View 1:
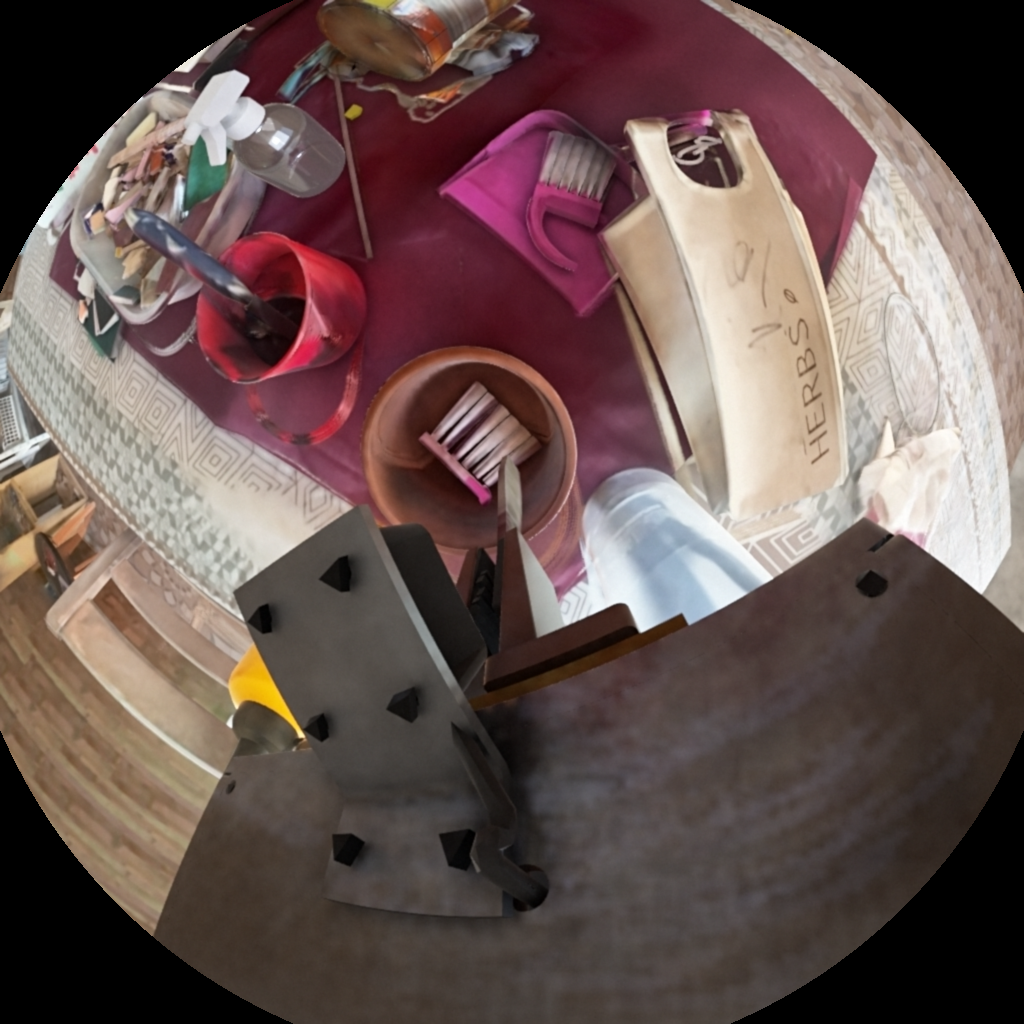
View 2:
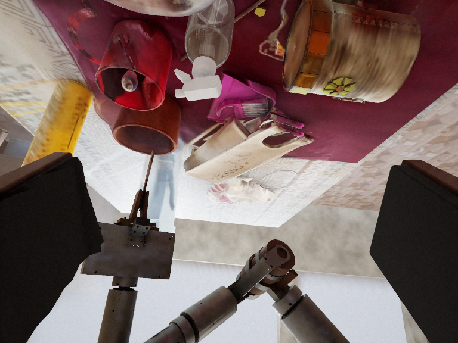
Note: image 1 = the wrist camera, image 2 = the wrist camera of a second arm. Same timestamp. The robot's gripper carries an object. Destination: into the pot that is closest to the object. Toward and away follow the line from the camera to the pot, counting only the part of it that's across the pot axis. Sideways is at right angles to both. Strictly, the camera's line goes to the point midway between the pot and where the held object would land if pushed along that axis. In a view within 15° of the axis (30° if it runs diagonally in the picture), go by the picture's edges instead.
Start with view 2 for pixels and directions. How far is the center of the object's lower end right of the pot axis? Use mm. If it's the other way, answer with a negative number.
20

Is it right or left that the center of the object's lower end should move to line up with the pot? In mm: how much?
20 mm left

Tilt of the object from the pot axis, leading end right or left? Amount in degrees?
1 degree right

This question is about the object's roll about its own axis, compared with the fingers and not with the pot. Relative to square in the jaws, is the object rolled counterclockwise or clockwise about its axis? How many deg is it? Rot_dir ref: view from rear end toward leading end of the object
1 degree counterclockwise

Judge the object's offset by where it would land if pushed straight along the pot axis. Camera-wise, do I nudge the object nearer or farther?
nearer

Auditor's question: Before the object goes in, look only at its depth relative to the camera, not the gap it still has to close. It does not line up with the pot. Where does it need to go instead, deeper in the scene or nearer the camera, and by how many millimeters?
Nearer the camera, 18 mm

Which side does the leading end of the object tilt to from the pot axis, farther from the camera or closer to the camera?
closer

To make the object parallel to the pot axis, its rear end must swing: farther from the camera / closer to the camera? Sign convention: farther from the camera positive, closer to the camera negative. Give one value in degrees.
-3
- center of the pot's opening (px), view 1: [464, 460]
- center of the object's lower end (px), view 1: [510, 464]
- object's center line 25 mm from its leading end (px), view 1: [510, 483]
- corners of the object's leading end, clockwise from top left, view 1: [501, 457], [507, 453], [519, 472], [513, 475]
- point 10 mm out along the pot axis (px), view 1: [461, 465]
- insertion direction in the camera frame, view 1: [0.02, -0.41, 0.91]
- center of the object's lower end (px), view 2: [153, 149]
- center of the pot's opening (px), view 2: [145, 141]
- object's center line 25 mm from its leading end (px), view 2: [151, 160]
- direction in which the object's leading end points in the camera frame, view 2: [0.12, -0.93, 0.35]
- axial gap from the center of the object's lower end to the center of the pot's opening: 6 mm
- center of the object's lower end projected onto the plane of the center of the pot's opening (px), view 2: [154, 147]
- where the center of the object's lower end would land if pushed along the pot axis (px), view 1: [511, 461]

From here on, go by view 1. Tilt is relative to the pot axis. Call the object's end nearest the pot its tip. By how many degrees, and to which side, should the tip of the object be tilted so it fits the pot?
2° to the right

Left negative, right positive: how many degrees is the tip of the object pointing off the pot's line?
-2°
